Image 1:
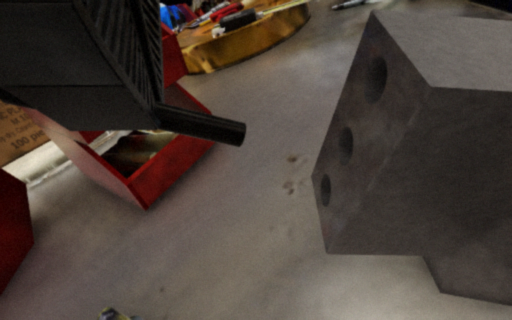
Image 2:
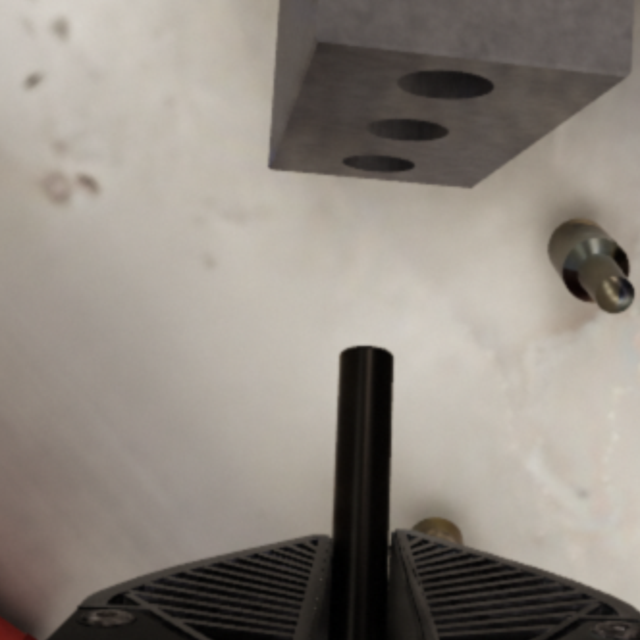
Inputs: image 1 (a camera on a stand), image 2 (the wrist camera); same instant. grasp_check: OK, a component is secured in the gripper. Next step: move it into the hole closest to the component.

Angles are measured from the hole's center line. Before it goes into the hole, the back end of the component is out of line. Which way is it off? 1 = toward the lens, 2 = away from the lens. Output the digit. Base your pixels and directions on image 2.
1

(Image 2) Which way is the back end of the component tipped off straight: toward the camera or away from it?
The back end is tipped toward the camera.

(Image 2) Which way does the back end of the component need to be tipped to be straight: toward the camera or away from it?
The back end needs to be tipped away from the camera.

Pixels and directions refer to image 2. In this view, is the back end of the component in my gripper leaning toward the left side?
No

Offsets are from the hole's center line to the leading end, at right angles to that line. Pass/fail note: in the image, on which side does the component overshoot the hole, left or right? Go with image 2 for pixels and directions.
Left
